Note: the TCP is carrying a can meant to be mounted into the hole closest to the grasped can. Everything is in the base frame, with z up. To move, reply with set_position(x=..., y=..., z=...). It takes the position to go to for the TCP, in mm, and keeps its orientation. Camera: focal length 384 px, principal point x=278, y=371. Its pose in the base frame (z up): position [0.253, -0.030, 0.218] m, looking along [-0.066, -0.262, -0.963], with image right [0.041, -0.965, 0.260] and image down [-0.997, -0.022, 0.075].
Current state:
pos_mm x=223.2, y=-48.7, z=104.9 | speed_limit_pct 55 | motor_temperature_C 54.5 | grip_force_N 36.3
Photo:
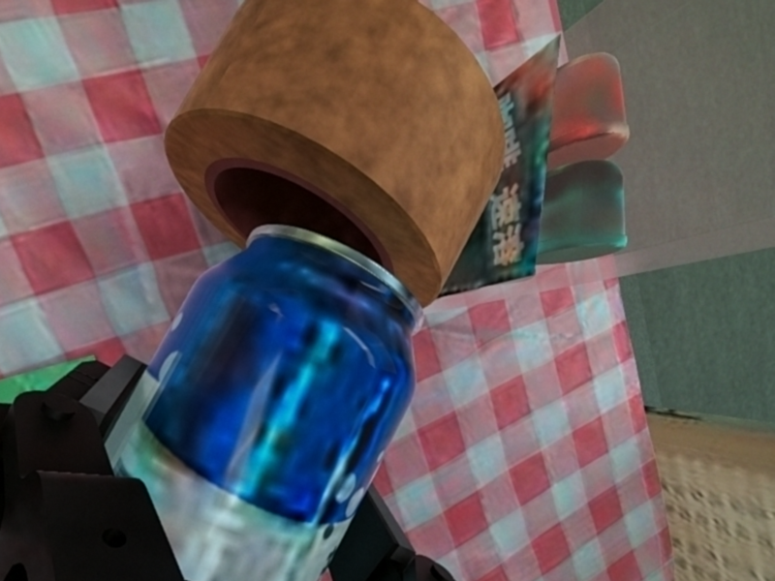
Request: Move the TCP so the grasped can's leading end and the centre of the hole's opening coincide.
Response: set_position(x=244.4, y=-47.6, z=71.0)
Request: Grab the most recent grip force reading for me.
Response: 36.3 N
